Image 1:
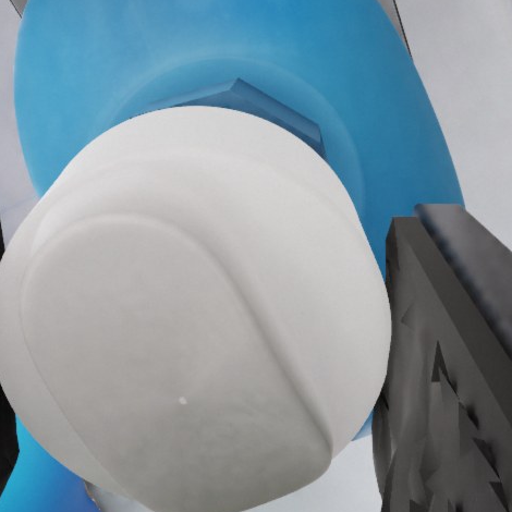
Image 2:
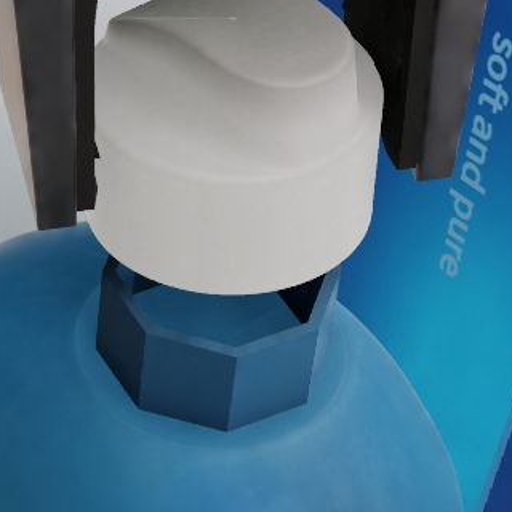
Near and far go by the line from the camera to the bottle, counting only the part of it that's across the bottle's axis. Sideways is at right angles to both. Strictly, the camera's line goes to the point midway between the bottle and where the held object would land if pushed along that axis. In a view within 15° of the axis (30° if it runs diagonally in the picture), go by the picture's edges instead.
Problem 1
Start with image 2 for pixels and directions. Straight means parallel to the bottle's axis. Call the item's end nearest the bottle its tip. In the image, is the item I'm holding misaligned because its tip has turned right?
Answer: Yes
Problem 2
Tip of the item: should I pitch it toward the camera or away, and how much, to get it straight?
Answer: Away, 4°
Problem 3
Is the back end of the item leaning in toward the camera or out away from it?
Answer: away
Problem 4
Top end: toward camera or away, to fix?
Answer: toward
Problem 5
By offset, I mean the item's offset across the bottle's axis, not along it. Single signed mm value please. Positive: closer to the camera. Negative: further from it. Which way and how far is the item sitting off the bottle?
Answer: -2.8
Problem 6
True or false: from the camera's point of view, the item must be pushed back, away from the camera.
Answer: False
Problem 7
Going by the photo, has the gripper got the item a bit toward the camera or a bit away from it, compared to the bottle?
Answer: A bit away from the camera, 2.8 mm.
